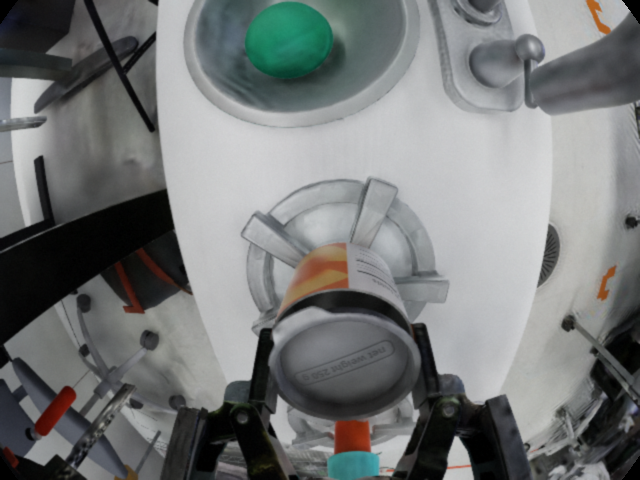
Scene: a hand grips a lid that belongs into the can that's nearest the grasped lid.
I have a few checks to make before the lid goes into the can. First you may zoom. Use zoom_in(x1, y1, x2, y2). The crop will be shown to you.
zoom_in(200, 230, 450, 480)
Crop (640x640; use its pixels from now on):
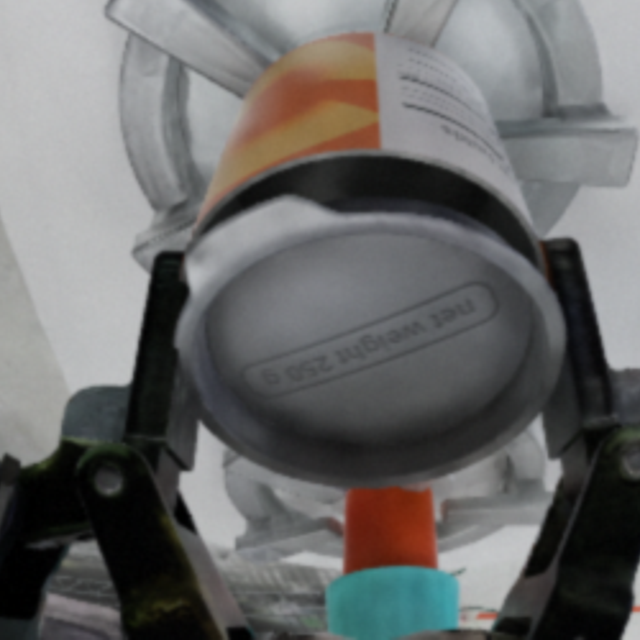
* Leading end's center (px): (369, 340)
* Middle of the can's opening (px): (363, 308)
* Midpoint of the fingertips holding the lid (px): (363, 247)
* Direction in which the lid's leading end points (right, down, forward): [0.06, -0.27, 0.96]
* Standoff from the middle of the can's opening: 0.19 cm
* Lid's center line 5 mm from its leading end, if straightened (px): (369, 360)
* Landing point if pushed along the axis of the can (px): (369, 333)

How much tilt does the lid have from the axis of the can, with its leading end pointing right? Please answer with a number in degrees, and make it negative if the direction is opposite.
-1

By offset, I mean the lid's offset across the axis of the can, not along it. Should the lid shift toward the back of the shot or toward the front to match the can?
Toward the front

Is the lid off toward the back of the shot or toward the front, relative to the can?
Toward the back

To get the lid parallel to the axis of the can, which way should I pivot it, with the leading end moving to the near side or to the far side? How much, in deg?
Near side, 2 deg

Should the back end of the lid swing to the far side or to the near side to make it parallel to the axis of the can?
Far side
